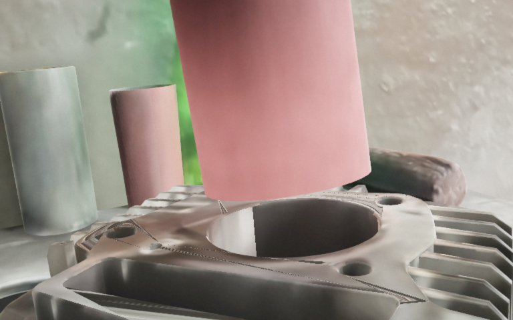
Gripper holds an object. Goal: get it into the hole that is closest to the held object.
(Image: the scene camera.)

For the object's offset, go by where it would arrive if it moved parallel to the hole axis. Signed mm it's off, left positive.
0.6 mm

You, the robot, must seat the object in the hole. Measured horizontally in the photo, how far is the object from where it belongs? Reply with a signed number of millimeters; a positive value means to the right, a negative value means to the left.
-0.6 mm

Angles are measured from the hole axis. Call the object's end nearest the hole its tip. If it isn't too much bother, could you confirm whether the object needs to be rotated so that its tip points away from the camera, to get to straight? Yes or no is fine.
Yes

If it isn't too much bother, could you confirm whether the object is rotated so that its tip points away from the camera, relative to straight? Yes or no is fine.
No

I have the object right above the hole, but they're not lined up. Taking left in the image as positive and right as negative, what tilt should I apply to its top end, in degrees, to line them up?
-4°

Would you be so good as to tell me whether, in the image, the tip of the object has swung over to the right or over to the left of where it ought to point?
It has swung 4° over to the right.
